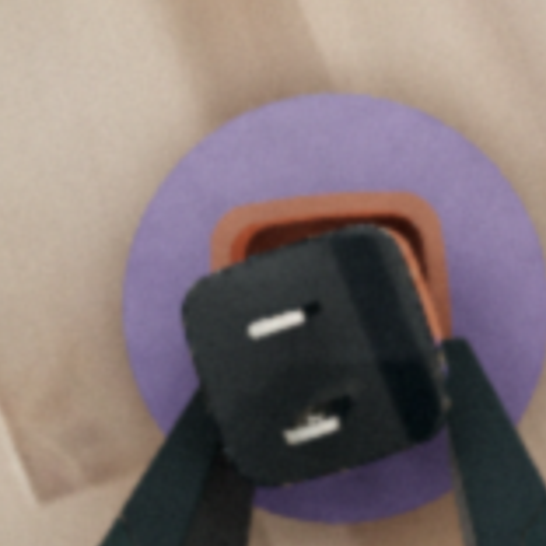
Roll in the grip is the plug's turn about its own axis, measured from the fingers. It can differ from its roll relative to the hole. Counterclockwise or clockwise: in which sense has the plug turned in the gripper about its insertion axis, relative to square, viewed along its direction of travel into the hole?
Counterclockwise
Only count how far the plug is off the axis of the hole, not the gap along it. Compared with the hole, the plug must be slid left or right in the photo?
Left
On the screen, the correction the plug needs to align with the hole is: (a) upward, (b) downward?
(a) upward
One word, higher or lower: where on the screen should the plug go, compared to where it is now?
higher
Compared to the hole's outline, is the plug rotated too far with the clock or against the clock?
against
